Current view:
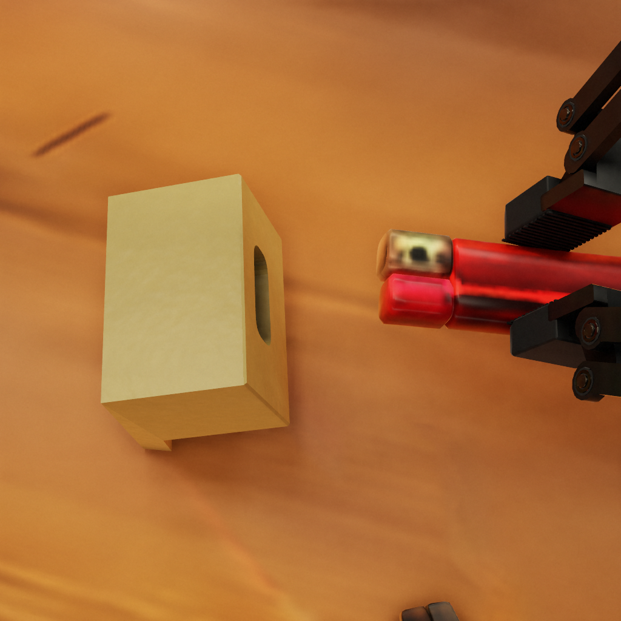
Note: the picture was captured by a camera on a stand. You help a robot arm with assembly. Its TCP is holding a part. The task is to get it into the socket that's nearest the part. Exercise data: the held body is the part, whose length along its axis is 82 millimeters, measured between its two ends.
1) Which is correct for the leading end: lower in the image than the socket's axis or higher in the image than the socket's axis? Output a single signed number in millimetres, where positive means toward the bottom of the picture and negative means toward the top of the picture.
-0.6

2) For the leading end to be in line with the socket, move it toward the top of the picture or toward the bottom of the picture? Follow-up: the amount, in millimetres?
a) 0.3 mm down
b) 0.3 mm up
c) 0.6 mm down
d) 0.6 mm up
c

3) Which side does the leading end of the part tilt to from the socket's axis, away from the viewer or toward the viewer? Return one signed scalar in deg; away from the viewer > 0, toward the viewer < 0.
-22

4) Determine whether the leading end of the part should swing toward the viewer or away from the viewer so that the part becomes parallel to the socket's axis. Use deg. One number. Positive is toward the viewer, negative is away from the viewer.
-22
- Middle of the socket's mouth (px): [262, 294]
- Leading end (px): [380, 274]
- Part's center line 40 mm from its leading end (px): [545, 293]
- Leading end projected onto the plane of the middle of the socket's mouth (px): [262, 292]
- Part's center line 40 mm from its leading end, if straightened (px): [562, 248]
